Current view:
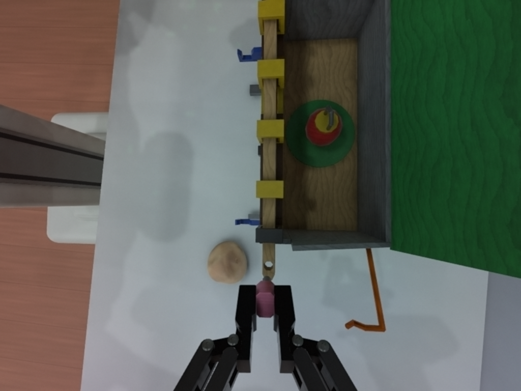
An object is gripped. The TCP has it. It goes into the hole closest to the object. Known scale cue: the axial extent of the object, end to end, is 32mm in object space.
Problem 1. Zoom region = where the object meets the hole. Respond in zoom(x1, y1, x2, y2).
zoom(220, 230, 320, 330)
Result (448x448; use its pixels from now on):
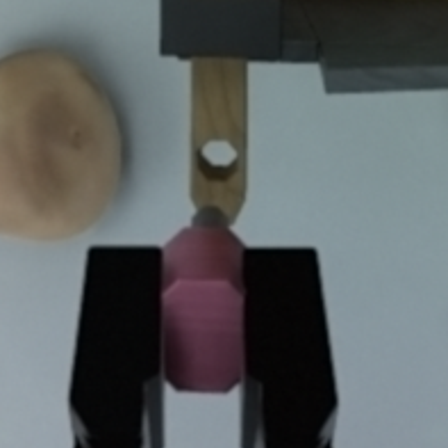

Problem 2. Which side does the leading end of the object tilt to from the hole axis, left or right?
left

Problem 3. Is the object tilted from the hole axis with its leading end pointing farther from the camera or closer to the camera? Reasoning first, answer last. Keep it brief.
If it were straight, the object would be seen about 18° from end-on
It's seen about 23° from end-on
Its rear end leans 23 - 18 = 5° farther from the camera, so its leading end points closer to the camera
Answer: closer

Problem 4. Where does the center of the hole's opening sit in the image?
(218, 160)

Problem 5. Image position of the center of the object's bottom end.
(211, 212)

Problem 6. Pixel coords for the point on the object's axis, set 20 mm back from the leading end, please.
(206, 283)

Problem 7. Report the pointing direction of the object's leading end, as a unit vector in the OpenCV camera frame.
[0.06, -0.07, 1.00]

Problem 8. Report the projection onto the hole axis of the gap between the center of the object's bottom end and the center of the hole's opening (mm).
26.9

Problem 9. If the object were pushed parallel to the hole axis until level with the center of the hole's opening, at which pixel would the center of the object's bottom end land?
(221, 159)

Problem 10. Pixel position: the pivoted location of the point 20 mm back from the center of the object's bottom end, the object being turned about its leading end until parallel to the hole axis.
(200, 267)
